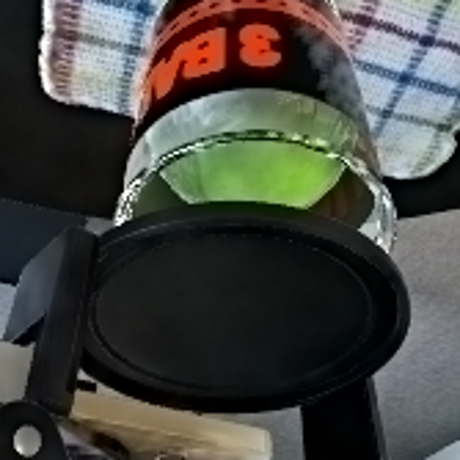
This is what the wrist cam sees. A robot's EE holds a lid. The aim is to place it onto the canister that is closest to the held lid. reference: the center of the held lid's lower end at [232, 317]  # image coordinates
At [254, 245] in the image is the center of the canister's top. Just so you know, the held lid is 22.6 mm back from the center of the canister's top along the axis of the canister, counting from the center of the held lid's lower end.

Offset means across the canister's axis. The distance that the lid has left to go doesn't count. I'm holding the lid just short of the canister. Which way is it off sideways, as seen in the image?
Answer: Left.
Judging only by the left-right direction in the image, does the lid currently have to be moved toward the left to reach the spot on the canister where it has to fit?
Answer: No
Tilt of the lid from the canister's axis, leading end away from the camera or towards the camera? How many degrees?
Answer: 0.1 degrees towards
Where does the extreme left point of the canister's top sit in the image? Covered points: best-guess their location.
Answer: [112, 248]
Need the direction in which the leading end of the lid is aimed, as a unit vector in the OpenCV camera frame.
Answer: [-0.02, -0.70, 0.72]
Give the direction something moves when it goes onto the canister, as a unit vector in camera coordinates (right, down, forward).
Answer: [-0.02, -0.70, 0.72]
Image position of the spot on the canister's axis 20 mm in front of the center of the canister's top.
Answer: [257, 309]
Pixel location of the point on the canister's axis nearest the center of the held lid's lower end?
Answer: [257, 318]
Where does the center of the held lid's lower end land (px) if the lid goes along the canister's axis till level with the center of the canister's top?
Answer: [232, 243]
